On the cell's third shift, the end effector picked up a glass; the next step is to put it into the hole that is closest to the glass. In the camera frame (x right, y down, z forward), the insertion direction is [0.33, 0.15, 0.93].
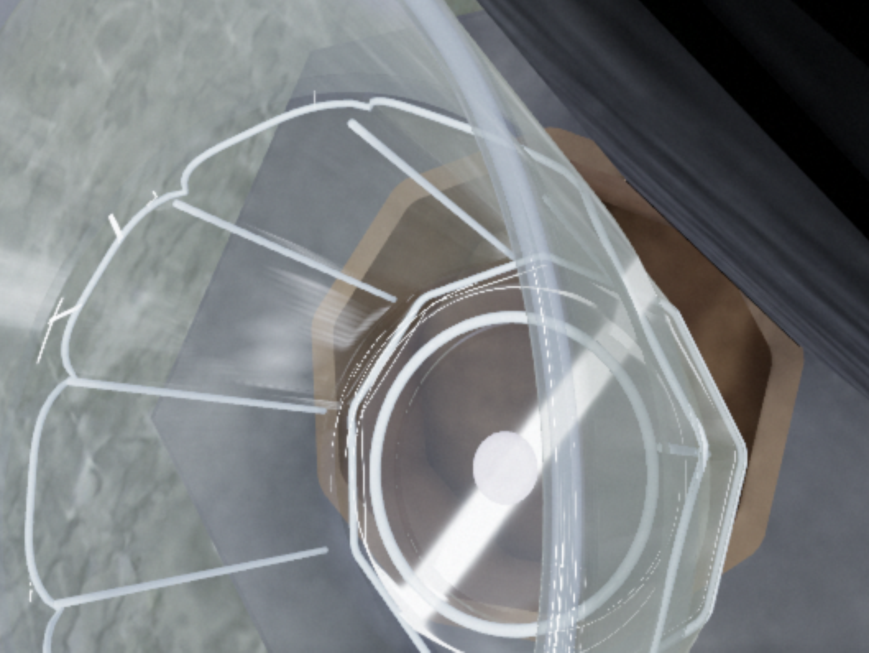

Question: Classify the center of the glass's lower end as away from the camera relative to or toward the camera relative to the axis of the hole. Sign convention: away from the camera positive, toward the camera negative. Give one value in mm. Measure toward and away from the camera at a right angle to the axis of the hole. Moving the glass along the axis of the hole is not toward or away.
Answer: -0.3

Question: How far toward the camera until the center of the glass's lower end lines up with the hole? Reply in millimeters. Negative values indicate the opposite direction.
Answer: -0.3

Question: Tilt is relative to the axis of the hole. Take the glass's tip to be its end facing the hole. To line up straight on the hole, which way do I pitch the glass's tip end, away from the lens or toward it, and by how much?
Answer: Away from the lens, 6.0°

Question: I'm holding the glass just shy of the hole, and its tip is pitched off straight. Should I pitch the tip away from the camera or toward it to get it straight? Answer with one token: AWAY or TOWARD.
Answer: AWAY

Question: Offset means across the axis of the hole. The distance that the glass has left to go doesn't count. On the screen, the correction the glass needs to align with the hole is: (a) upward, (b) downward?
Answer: (a) upward

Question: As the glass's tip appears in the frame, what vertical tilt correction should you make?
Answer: Tip tilted up
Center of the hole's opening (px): (530, 379)
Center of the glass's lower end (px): (527, 467)
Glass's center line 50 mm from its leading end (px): (325, 472)
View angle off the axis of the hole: 16.9 deg
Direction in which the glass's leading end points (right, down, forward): [0.43, 0.20, 0.88]
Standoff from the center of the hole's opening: 6.4 mm
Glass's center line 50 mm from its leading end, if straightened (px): (372, 503)
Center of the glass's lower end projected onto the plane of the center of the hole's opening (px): (539, 464)
